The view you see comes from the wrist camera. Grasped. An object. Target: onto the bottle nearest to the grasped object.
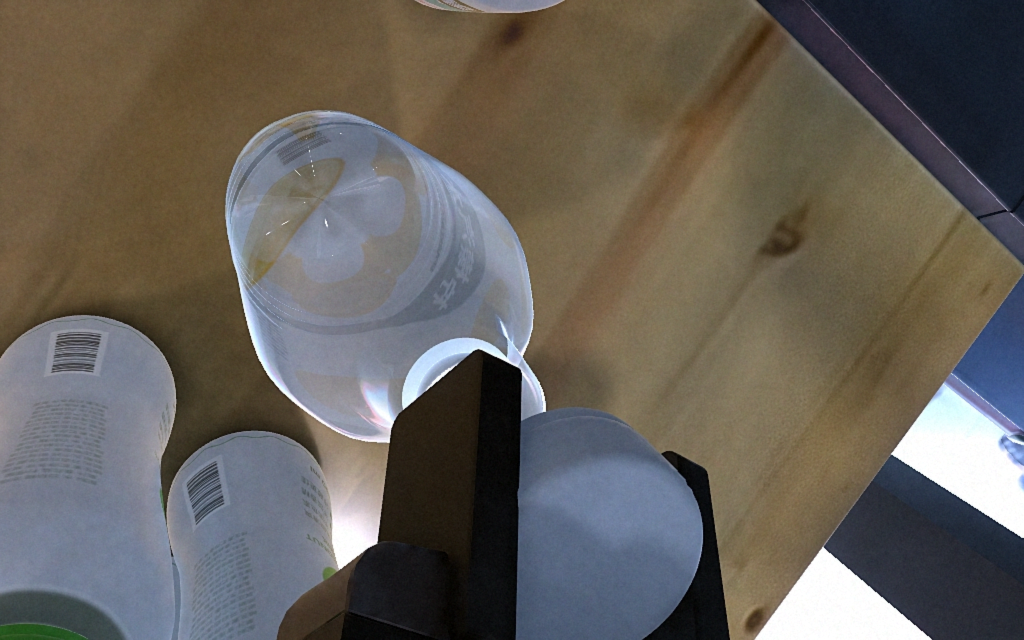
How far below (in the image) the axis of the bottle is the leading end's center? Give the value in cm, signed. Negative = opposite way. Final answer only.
-0.24

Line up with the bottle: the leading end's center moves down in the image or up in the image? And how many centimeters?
0.24 cm down

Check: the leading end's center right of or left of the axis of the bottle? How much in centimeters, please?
0.04 cm right

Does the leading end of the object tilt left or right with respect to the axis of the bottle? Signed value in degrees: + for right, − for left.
0

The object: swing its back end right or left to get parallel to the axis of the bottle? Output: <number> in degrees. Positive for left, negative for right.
0

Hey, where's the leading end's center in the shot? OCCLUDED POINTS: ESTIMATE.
[557, 507]

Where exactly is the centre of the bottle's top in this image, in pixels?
[479, 419]

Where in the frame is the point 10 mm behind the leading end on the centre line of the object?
[586, 544]

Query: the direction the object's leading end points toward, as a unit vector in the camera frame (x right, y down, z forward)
[-0.33, -0.29, 0.90]

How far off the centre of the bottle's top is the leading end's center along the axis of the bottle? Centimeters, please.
3.52 cm

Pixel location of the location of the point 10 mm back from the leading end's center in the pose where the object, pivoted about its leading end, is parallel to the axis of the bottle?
[586, 546]

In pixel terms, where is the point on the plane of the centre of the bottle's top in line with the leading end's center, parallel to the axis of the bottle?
[481, 406]
